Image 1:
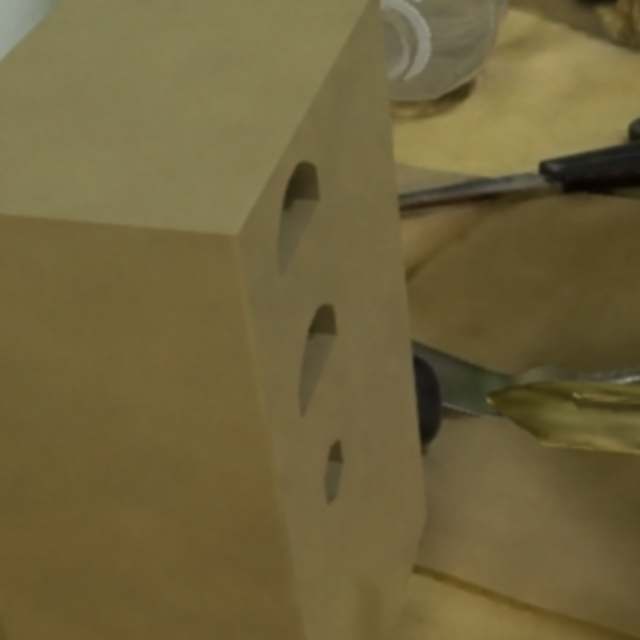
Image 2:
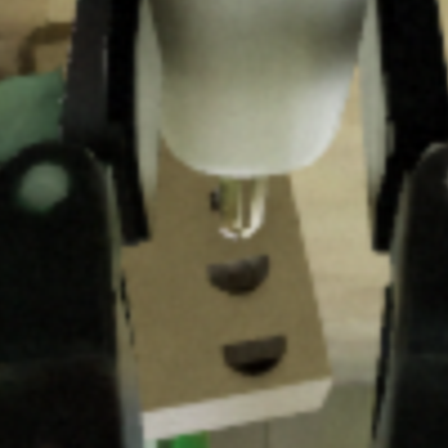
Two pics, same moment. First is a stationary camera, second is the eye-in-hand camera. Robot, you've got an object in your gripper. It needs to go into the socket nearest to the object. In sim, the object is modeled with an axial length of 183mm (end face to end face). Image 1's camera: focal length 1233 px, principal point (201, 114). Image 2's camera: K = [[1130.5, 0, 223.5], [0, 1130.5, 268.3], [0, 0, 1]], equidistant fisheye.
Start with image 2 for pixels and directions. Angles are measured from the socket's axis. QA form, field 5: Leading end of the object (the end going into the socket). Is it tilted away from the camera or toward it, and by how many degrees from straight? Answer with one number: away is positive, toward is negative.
2.6°
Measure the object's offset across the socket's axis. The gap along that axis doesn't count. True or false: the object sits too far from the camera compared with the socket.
True
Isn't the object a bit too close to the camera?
No
